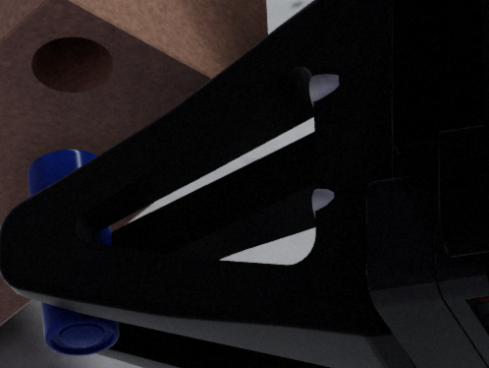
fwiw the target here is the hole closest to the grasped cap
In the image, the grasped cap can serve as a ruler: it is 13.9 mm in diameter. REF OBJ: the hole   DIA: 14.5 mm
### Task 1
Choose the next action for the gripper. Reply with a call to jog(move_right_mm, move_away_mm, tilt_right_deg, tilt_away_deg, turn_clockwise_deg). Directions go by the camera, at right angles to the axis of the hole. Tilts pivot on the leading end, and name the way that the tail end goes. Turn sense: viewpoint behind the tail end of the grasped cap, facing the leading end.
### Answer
jog(1.0, -10.5, -5, -9, 0)
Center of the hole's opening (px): (72, 65)
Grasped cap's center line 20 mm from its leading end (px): (75, 267)
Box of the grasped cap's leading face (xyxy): [27, 148, 105, 190]
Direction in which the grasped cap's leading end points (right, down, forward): [-0.07, -0.84, 0.54]
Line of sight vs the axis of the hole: 47°
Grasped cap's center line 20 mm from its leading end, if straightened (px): (66, 257)
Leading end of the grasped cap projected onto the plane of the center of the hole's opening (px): (66, 104)
